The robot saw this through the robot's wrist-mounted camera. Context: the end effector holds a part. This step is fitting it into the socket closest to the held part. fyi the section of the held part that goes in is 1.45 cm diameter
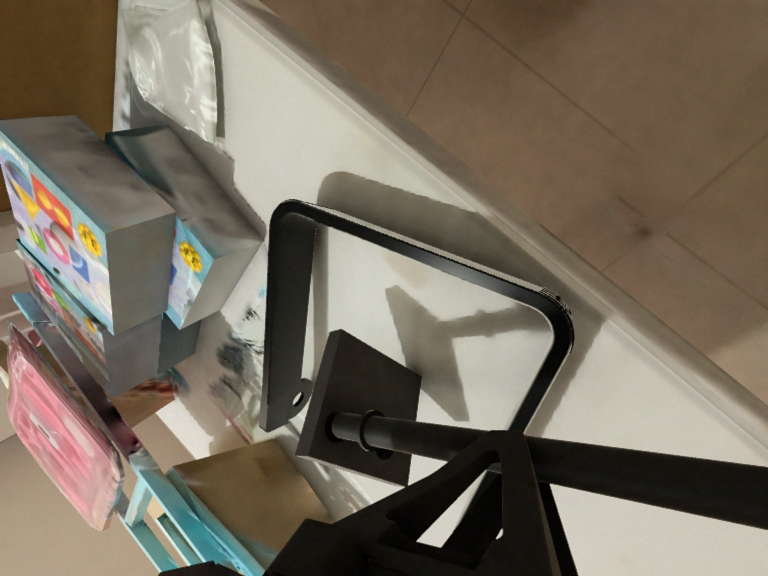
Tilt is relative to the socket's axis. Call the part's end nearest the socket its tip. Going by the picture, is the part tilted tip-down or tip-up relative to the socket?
tip-up

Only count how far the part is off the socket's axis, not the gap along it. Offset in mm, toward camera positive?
1 mm

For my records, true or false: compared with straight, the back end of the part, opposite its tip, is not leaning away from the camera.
True

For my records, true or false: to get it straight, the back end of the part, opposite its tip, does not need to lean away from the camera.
False
